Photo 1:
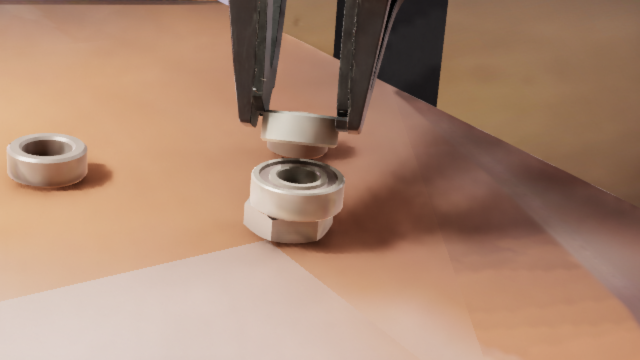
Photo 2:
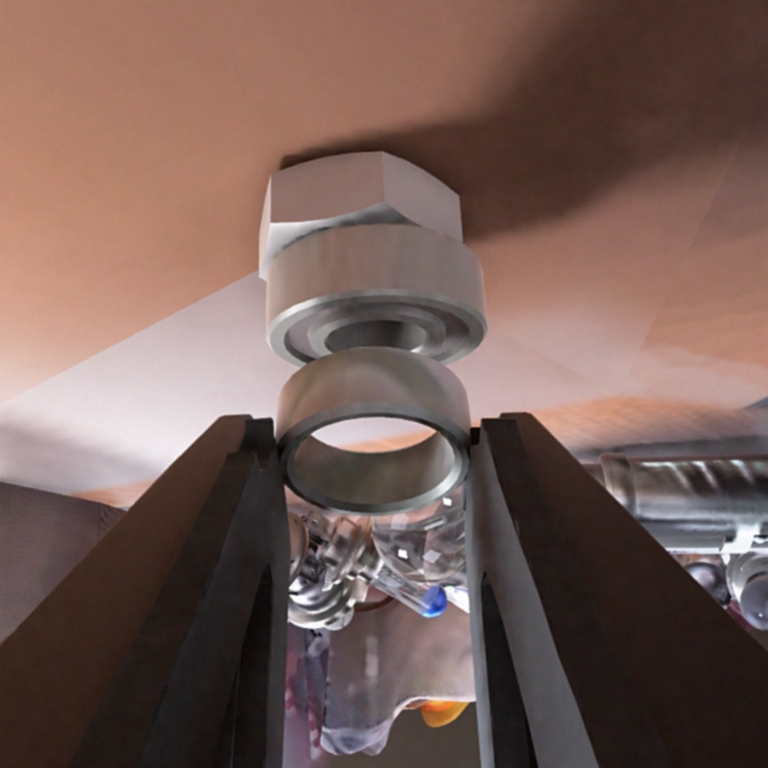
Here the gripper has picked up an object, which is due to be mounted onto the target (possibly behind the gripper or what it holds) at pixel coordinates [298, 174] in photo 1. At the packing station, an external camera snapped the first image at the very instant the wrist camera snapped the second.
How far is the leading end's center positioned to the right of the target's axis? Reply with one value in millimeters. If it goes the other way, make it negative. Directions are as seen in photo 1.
0
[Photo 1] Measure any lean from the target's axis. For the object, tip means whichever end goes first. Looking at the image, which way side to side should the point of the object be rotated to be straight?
Right
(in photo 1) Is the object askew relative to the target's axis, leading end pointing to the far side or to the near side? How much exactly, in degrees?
20° to the near side
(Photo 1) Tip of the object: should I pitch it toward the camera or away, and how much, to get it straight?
Away, 20°
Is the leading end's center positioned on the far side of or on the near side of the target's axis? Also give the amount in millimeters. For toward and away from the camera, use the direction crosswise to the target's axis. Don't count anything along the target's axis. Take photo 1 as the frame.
1 mm to the far side
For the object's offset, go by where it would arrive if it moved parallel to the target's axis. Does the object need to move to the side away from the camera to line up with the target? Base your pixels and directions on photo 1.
No
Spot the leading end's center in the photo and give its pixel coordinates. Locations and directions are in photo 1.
(298, 144)
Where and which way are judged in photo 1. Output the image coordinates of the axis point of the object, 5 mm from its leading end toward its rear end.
(300, 122)
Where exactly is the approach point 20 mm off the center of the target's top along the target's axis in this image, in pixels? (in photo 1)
(303, 91)
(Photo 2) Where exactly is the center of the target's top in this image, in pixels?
(377, 343)
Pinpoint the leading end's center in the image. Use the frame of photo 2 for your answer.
(373, 405)
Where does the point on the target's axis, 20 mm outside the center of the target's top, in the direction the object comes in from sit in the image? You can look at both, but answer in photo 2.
(381, 551)
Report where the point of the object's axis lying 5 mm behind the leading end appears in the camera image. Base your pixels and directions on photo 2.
(374, 450)
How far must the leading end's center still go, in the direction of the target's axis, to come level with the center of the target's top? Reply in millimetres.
7 mm
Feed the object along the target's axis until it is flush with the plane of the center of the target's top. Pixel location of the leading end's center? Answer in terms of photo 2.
(371, 337)
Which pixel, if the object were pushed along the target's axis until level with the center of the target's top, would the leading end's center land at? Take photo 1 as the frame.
(297, 171)
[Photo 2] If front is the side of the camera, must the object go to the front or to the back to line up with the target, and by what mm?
To the back, 1 mm.
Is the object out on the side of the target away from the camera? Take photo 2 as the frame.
No
